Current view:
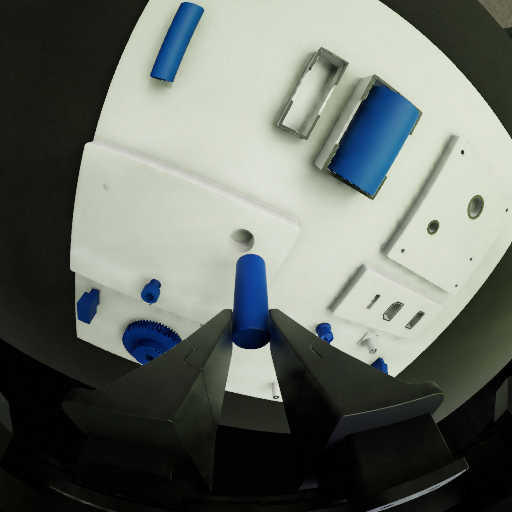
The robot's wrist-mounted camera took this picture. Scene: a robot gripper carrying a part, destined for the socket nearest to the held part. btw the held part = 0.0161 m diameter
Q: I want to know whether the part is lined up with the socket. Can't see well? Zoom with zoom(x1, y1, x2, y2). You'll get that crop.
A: zoom(140, 200, 320, 380)
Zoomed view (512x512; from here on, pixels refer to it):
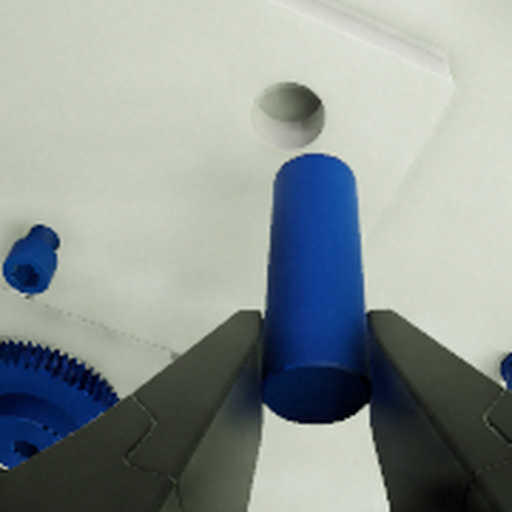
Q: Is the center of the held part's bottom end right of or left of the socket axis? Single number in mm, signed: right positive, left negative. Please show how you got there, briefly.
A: Leading end at (315,185), socket at (287,117)
Gap along the axis ≈ 26.3 mm
Pushed straight in, it lands at (315,123)
Its miss has a component of 27.8 px right
Scale that way ≈ 4.48 px/mm
Offset = 27.8 / 4.48 = 6.2 mm
Final answer: 6.2
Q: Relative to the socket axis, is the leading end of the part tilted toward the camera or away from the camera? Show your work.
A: Leading end at (315,185)
30 mm back along its center line: (315,300)
If it were straight, that would be at (315,285)
The difference has a component of 15.9 px away from the camera
At about 4.74 px/mm, that's 15.9 / 4.74 = 3.4 mm
Its back end leans asin(3.4 / 30) = 7° that way, so its leading end points toward the camera
Final answer: Toward
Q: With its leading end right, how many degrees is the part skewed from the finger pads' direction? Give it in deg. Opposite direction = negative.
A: 1
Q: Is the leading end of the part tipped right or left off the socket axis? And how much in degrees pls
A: 0°
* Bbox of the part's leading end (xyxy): [273, 151, 357, 216]
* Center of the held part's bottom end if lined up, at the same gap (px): (283,178)
